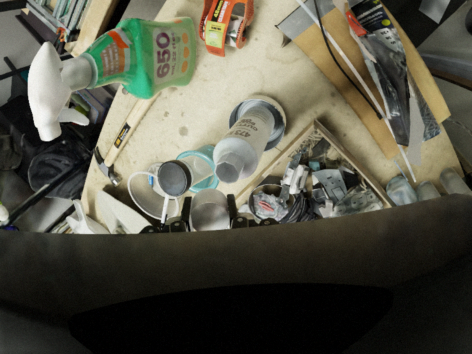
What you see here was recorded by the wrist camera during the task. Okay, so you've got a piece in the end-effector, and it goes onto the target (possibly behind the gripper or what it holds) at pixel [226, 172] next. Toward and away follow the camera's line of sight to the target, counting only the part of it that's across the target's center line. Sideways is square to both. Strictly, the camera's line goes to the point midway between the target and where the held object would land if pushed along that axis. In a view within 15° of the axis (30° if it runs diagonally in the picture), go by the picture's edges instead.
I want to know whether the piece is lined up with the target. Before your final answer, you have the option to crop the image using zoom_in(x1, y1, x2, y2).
zoom_in(150, 120, 260, 230)
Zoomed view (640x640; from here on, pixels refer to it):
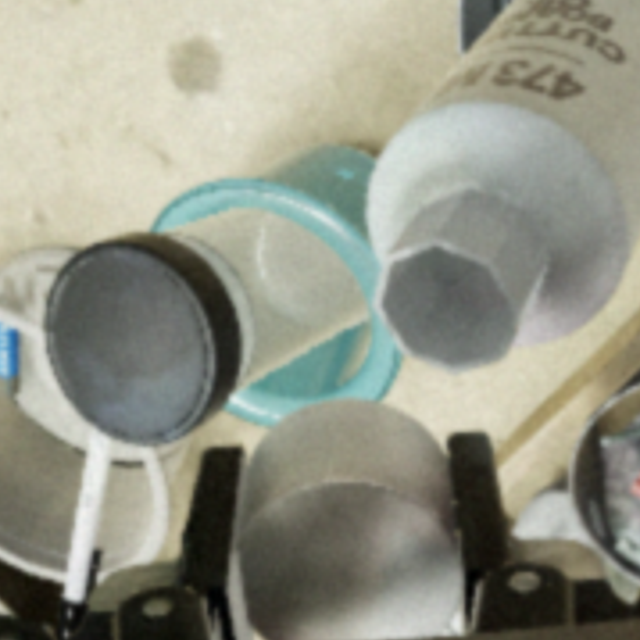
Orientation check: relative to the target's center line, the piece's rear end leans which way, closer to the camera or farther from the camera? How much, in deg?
closer, 18 degrees
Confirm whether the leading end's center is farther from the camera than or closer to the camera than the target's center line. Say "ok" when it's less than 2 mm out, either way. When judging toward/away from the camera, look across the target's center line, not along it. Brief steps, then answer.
Leading end at x=349, y=491, target at x=444, y=308
Gap along the axis ≈ 38.9 mm
Pushed straight on, it lands at x=429, y=357
Its miss has a component of 50.1 px farther from the camera
Scale that way ≈ 4.6 px/mm
Offset = 50.1 / 4.6 = 10.9 mm
=> farther
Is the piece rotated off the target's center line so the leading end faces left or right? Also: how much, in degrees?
left, 14 degrees
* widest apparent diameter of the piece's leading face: 209 px
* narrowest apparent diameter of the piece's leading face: 181 px
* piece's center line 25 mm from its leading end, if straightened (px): x=285, y=597
